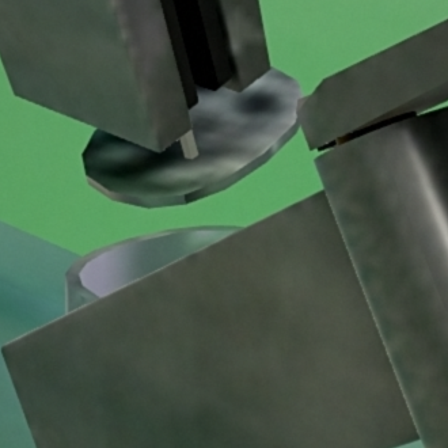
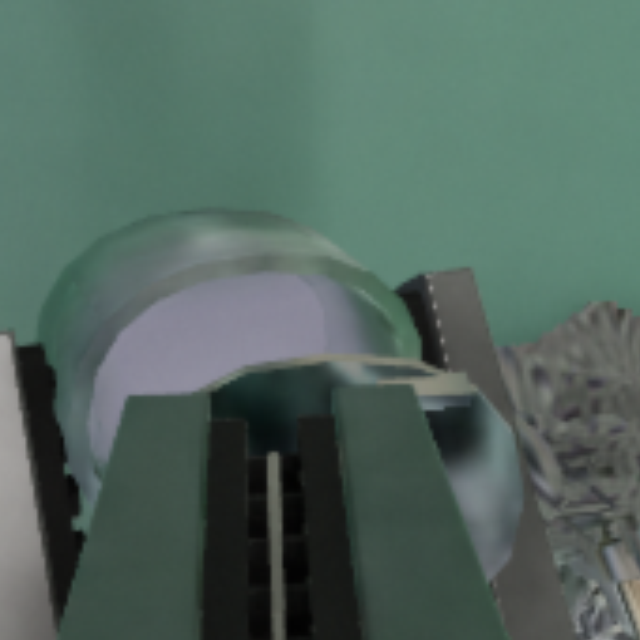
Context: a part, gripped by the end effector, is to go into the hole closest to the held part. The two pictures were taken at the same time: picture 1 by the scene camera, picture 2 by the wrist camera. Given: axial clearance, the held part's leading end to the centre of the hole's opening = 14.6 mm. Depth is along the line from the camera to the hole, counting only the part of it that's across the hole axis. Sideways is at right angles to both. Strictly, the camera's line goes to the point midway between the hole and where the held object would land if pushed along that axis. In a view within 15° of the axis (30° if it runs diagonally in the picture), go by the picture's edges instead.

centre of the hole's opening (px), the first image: (195, 270)
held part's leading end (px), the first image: (195, 136)
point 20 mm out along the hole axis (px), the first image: (197, 86)
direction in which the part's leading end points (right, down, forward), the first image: [0.19, 0.83, 0.53]
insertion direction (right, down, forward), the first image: [-0.02, 0.96, 0.29]
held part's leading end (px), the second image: (332, 496)
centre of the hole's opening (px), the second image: (252, 407)
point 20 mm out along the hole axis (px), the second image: (368, 538)
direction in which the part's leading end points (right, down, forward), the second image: [-0.07, -0.35, 0.94]
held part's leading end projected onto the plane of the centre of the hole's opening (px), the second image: (252, 405)
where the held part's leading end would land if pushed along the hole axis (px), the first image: (194, 270)
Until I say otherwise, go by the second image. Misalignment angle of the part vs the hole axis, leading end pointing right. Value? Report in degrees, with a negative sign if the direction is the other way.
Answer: 17
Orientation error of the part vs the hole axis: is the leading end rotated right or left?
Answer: right
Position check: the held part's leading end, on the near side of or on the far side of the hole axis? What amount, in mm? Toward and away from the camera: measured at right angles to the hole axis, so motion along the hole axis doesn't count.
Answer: 0 mm
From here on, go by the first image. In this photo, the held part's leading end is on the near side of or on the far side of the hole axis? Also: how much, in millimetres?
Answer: 0 mm
